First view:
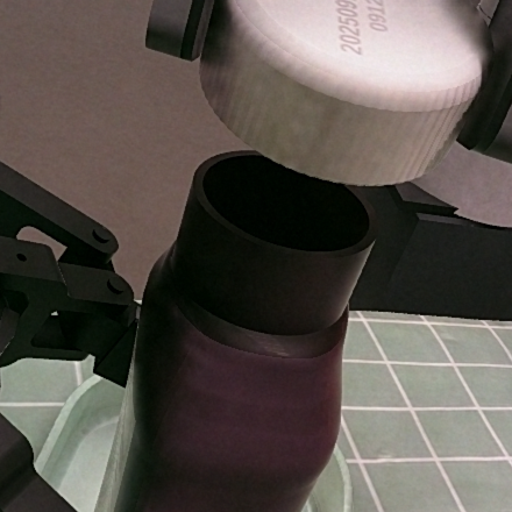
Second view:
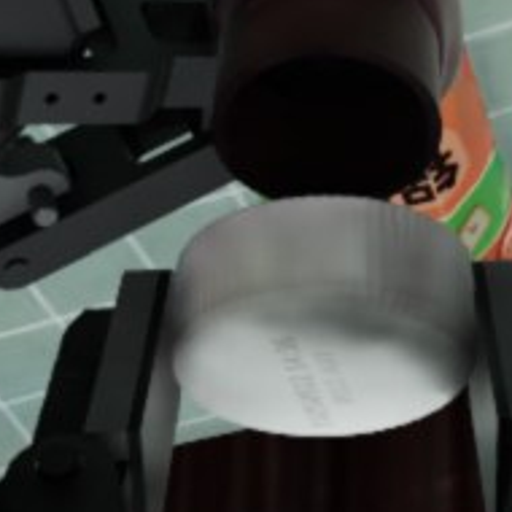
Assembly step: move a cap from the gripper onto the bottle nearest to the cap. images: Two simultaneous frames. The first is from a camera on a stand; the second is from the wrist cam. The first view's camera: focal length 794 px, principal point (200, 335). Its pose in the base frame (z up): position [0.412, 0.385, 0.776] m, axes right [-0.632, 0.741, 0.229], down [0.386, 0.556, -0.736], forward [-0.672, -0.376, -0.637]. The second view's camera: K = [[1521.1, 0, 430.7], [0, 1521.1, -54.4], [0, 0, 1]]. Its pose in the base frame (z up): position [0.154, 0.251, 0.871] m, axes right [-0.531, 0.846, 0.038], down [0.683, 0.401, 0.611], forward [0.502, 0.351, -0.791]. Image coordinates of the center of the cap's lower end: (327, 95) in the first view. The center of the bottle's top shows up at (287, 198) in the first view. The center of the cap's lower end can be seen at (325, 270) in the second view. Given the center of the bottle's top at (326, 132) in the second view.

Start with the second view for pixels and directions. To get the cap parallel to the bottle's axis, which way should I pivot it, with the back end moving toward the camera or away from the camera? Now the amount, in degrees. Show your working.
If it were straight, the cap would be seen about 50° from end-on
It's seen about 62° from end-on
Its back end leans 62 - 50 = 12° away from the camera, so its leading end points toward the camera
Answer: Toward, 12°

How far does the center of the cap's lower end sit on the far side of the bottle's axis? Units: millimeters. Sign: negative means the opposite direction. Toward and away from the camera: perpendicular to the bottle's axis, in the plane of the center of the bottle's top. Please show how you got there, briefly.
The second view: leading end at (325, 270), bottle at (326, 132)
The first view: leading end at (327, 95), bottle at (287, 198)
Let g be the gap along the axis, d the offset away from the second view's camera, and s the offset to the right in the second view
s ≈ 0.3 mm
In the second view it looks 19.4 mm out along the axis: 0.7 g + 0.71 d = 19.4
In the first view it looks 17.2 mm out along the axis: 0.88 g - 0.48 d + 0.03 s = 17.2
Solving: g = 22.4 mm, d = 5.2 mm
Answer: 5.2
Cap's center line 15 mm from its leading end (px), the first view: (361, 8)
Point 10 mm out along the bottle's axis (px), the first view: (304, 149)
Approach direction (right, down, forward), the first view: [-0.23, 0.74, 0.64]
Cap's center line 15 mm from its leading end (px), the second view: (325, 371)
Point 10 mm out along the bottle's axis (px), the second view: (325, 181)
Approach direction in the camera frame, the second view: [-0.04, -0.61, 0.79]
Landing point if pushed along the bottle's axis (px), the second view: (328, 156)
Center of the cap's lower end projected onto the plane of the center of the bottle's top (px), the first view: (285, 213)

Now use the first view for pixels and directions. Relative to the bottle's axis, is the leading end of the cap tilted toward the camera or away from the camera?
Away

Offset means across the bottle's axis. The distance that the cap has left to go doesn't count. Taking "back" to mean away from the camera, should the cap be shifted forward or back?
back

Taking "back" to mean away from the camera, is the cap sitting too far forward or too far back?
too far forward
